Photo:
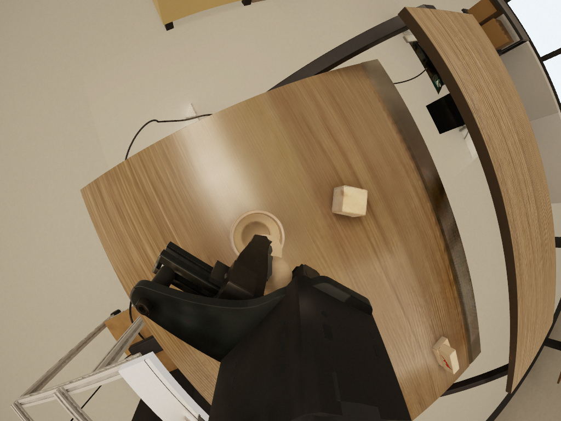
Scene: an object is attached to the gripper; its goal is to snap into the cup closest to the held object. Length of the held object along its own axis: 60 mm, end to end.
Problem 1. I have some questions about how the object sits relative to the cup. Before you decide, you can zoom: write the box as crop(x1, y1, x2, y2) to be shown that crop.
crop(210, 180, 320, 290)
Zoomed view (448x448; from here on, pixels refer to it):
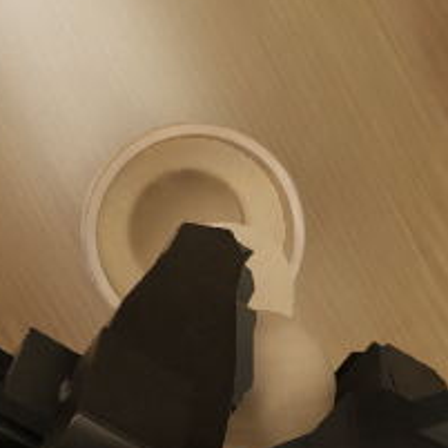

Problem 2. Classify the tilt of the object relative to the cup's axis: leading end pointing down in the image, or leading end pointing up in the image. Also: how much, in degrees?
7 degrees up

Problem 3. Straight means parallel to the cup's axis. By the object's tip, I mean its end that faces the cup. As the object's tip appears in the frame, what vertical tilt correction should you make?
Tip tilted down

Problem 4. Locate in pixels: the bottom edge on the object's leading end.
(223, 358)

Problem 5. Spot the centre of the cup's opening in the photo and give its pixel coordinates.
(196, 234)

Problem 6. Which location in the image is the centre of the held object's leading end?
(223, 291)

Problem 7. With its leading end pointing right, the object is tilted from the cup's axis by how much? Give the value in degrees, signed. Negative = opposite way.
3

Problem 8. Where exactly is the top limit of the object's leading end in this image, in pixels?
(224, 221)

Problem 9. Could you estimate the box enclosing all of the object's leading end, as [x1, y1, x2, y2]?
[153, 222, 293, 358]

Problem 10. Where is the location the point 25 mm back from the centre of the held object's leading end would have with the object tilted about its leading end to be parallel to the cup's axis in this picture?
(247, 311)

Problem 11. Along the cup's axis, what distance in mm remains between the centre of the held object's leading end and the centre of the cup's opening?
Hard to tell from nearly end-on: roughly 30 to 53 mm. A side view would settle it.

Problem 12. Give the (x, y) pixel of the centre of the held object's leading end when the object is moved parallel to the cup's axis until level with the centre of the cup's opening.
(198, 269)

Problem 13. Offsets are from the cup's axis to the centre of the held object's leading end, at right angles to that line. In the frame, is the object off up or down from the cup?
down

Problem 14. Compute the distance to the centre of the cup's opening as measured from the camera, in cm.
21.3 cm

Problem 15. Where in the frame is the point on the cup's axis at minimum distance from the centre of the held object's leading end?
(221, 248)

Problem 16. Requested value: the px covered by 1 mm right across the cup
4.7
